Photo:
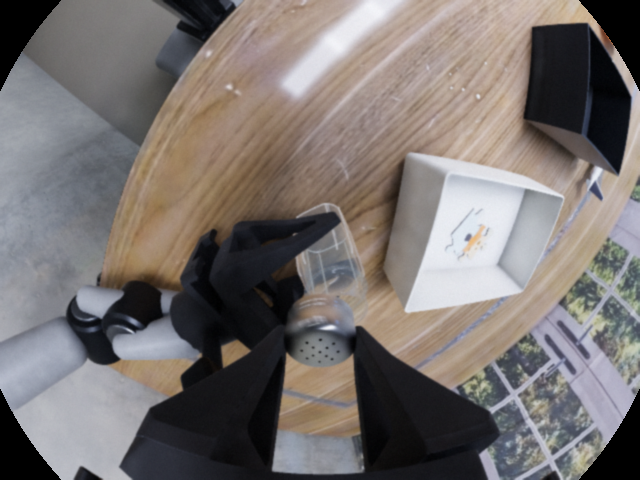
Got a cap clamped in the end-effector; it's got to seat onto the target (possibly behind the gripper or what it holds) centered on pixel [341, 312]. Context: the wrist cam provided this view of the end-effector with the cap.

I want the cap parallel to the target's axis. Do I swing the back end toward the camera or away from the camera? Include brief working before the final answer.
If it were straight, the cap would be seen about 49° from end-on
It's seen about 44° from end-on
Its back end leans 49 - 44 = 5° toward the camera, so its leading end points away from the camera
Answer: Away
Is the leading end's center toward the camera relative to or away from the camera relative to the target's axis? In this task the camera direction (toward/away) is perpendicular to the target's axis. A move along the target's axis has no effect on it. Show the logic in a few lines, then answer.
Leading end at (320, 319), target at (341, 312)
Gap along the axis ≈ 5.6 mm
Pushed straight on, it lands at (319, 311)
Its miss has a component of 4.6 px toward the camera
Scale that way ≈ 1.26 px/mm
Offset = 4.6 / 1.26 = 3.7 mm
Answer: Toward
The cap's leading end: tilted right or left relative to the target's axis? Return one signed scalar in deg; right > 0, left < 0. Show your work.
Leading end at (320, 319)
20 mm back along its center line: (320, 350)
If it were straight, that would be at (325, 352)
The difference has a component of 4.5 px left
At about 2.25 px/mm, that's 4.5 / 2.25 = 2.0 mm
Its back end leans asin(2.0 / 20) = 6° that way, so its leading end points right
Answer: 6
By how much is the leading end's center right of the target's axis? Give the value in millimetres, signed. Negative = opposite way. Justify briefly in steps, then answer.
Leading end at (320, 319), target at (341, 312)
Gap along the axis ≈ 5.6 mm
Pushed straight on, it lands at (319, 311)
Its miss has a component of 21.1 px left
Scale that way ≈ 1.91 px/mm
Offset = 21.1 / 1.91 = 11.0 mm
Answer: -11.0
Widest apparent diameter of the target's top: 56 px
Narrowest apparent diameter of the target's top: 37 px
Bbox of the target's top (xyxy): [313, 291, 368, 329]
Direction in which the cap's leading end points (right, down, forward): [0.01, -0.43, 0.90]
